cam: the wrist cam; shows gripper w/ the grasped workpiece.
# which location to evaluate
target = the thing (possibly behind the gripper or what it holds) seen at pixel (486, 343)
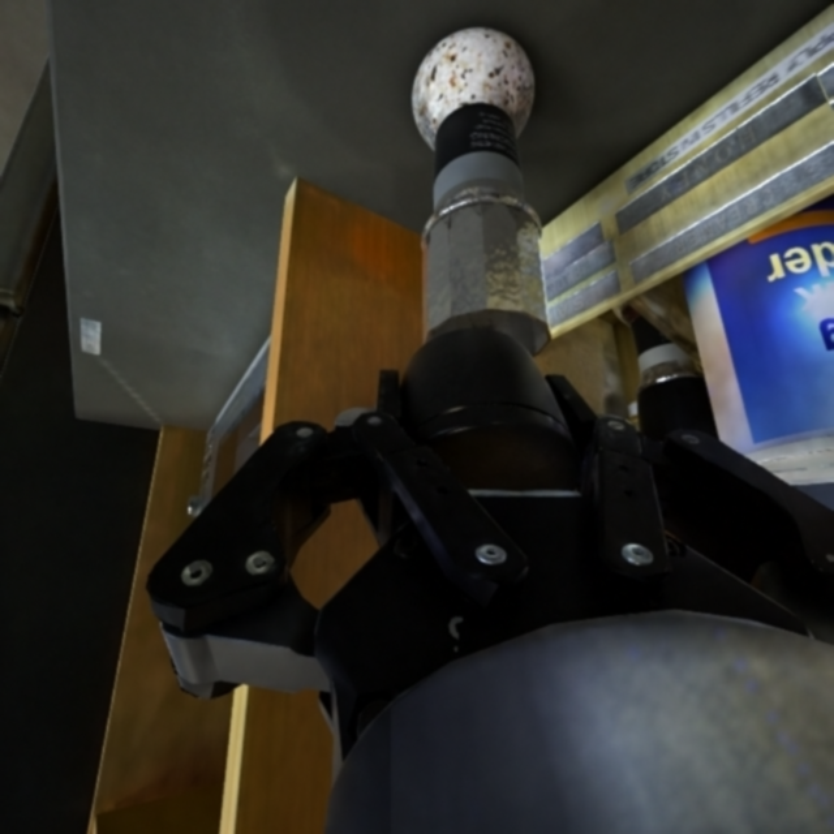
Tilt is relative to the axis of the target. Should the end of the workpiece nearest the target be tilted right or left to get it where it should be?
right
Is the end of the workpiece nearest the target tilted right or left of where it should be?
left
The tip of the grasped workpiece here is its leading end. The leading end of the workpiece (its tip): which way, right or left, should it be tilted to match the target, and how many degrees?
Right, 5°
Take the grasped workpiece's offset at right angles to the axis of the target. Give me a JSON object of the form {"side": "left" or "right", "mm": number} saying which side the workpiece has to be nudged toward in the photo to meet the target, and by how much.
{"side": "right", "mm": 8.1}
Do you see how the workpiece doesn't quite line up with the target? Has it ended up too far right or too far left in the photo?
It's ended up too far left.
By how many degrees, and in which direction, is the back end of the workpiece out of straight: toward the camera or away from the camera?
25°, toward the camera
